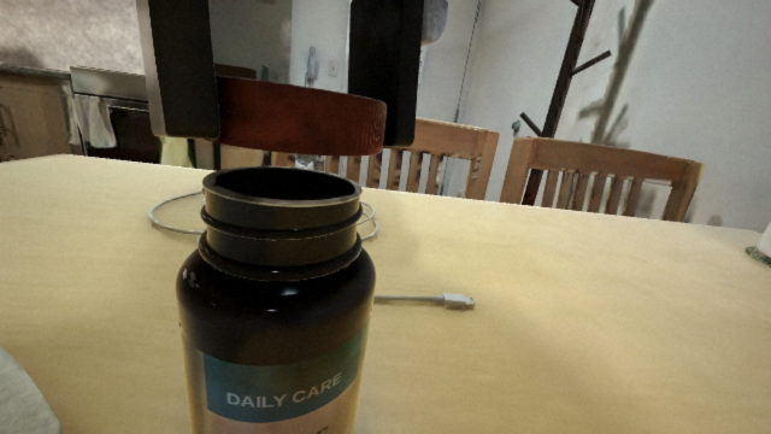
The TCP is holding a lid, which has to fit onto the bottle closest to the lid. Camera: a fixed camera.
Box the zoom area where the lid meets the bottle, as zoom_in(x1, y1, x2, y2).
zoom_in(130, 0, 430, 300)
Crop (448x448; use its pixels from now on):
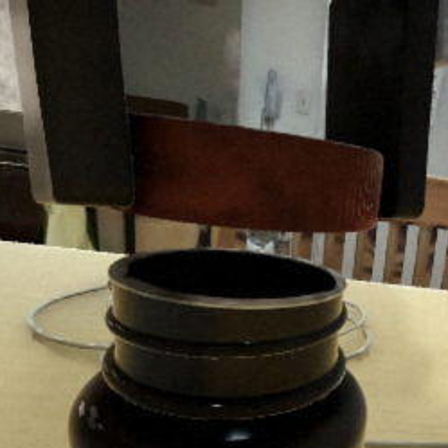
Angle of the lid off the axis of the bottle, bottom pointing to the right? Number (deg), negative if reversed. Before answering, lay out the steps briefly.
Bottom at (247, 209)
10 mm back along its center line: (248, 141)
If it were straight, that would be at (249, 141)
The difference has a component of 0.6 px to the left
At about 7.05 px/mm, that's 0.6 / 7.05 = 0.1 mm
Its top leans asin(0.1 / 10) = 1° that way, so its bottom points to the right
Final answer: +1
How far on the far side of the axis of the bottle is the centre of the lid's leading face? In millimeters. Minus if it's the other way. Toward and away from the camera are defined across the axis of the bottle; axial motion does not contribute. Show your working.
Bottom at (247, 209), bottle at (236, 269)
Gap along the axis ≈ 9.2 mm
Pushed straight on, it lands at (245, 266)
Its miss has a component of 3.4 px further from the camera
Scale that way ≈ 1.44 px/mm
Offset = 3.4 / 1.44 = 2.4 mm
Final answer: +2.4
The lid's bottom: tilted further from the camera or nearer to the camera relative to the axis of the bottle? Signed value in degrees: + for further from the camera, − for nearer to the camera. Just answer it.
0
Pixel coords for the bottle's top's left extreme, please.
(109, 261)
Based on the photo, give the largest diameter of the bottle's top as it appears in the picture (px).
240 px
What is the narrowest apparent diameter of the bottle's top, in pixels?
55 px
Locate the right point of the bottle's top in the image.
(345, 276)
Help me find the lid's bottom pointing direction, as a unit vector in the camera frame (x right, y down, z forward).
[-0.13, 0.94, 0.32]
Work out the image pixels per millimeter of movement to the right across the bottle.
6.7
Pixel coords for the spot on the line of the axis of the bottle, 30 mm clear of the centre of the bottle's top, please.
(243, 54)
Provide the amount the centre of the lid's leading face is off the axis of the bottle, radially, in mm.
2.6 mm
